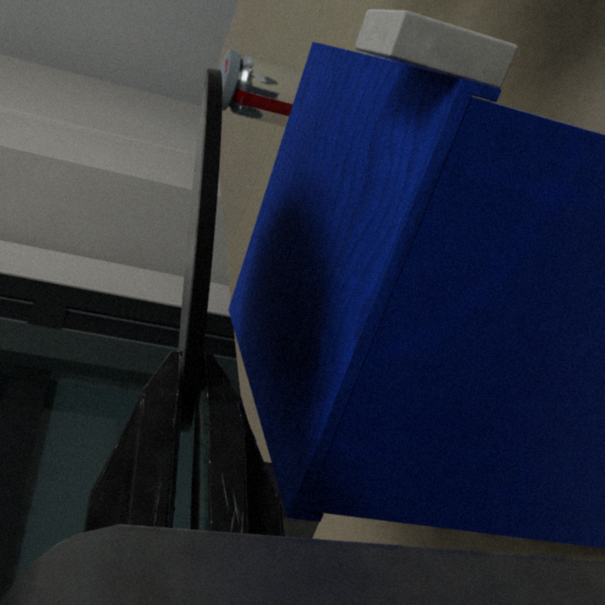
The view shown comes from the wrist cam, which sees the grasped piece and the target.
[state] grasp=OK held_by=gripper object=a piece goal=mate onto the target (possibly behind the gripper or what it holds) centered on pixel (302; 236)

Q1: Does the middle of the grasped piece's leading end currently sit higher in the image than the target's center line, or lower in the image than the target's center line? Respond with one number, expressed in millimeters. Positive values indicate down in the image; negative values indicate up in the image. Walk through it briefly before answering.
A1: Leading end at (203, 247), target at (302, 236)
Gap along the axis ≈ 37.3 mm
Pushed straight on, it lands at (318, 271)
Its miss has a component of 31.0 px down in the image
Scale that way ≈ 3.05 px/mm
Offset = 31.0 / 3.05 = 10.2 mm
Answer: +10.2
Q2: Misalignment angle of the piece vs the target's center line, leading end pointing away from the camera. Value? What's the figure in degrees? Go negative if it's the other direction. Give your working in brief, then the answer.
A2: If it were straight, the piece would be seen about 79° from end-on
It's seen about 87° from end-on
Its back end leans 87 - 79 = 8° away from the camera, so its leading end points towards the camera
Answer: -8
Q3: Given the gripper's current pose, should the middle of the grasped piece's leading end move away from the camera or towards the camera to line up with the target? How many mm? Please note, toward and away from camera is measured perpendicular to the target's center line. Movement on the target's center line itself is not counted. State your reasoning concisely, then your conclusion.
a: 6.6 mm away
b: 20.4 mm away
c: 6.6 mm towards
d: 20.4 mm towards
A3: Leading end at (203, 247), target at (302, 236)
Gap along the axis ≈ 37.3 mm
Pushed straight on, it lands at (318, 271)
Its miss has a component of 22.8 px towards the camera
Scale that way ≈ 1.12 px/mm
Offset = 22.8 / 1.12 = 20.4 mm
Answer: b
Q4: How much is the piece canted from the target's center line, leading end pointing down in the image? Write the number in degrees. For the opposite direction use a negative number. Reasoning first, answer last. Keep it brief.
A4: Leading end at (203, 247)
10 mm back along its center line: (169, 244)
If it were straight, that would be at (170, 240)
The difference has a component of 4.2 px down in the image
At about 3.37 px/mm, that's 4.2 / 3.37 = 1.2 mm
Its back end leans asin(1.2 / 10) = 7° that way, so its leading end points up in the image
Answer: -7
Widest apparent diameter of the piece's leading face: 364 px
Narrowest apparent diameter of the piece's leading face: 18 px
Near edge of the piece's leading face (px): (213, 261)
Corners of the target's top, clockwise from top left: (312, 39), (464, 76), (286, 520), (227, 309)
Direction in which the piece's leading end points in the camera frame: [0.99, 0.09, 0.05]
